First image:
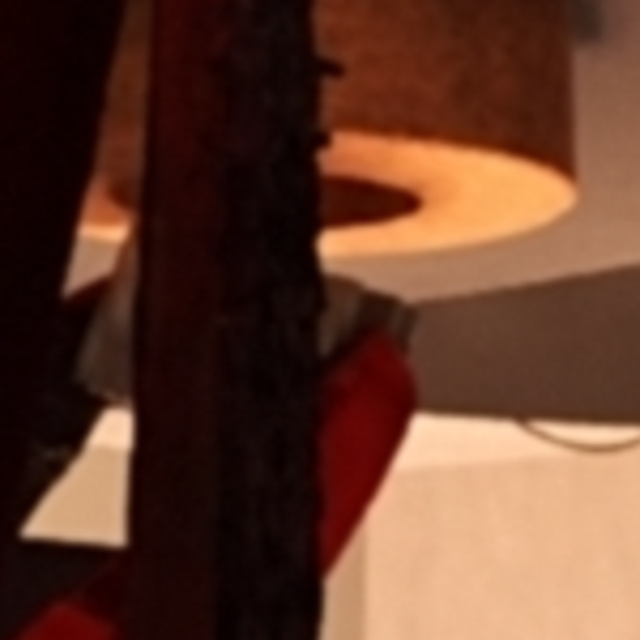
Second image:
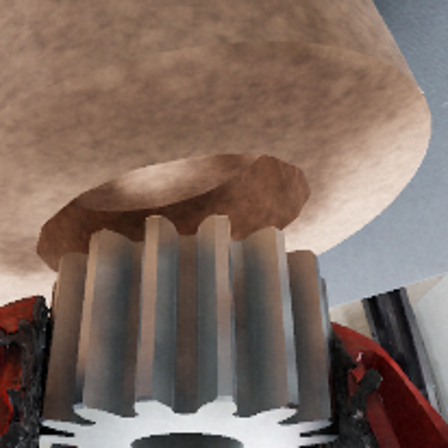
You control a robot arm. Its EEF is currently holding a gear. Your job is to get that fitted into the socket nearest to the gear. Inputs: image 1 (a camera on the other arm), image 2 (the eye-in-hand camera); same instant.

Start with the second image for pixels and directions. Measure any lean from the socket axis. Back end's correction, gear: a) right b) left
a

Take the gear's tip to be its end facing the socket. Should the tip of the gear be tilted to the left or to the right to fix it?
The tip should be tilted to the left.

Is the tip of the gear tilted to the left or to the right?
The tip is tilted to the right.

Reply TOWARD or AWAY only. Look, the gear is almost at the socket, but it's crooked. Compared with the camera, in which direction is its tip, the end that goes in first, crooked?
AWAY

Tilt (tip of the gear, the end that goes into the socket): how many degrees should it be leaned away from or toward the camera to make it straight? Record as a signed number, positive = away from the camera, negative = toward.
-12°

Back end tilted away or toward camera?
toward

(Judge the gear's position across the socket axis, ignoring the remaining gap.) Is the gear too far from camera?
Yes

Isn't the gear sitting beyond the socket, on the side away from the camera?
Yes
